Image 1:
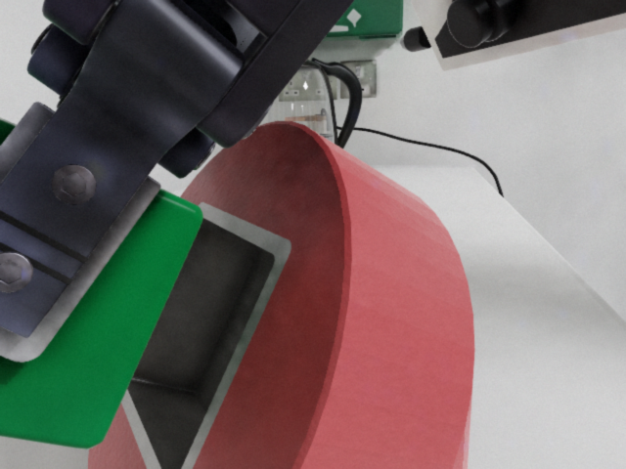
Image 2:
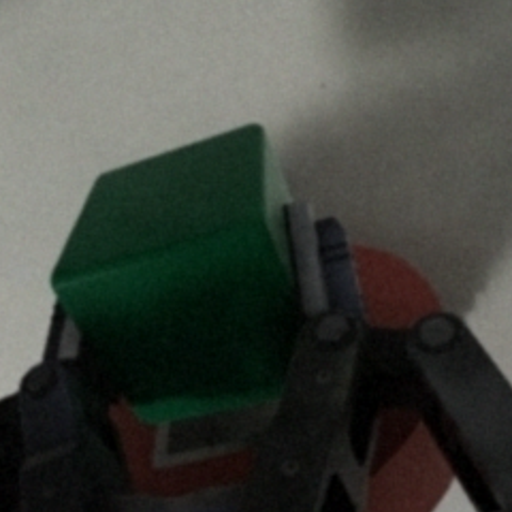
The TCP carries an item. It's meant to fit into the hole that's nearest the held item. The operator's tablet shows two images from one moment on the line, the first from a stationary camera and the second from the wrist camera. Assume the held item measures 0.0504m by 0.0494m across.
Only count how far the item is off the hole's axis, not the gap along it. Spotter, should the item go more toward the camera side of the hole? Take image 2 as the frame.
No
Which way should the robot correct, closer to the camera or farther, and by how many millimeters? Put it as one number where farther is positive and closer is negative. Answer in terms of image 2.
+4 mm
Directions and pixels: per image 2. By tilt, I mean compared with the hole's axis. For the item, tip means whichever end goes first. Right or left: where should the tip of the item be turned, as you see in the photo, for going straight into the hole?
right
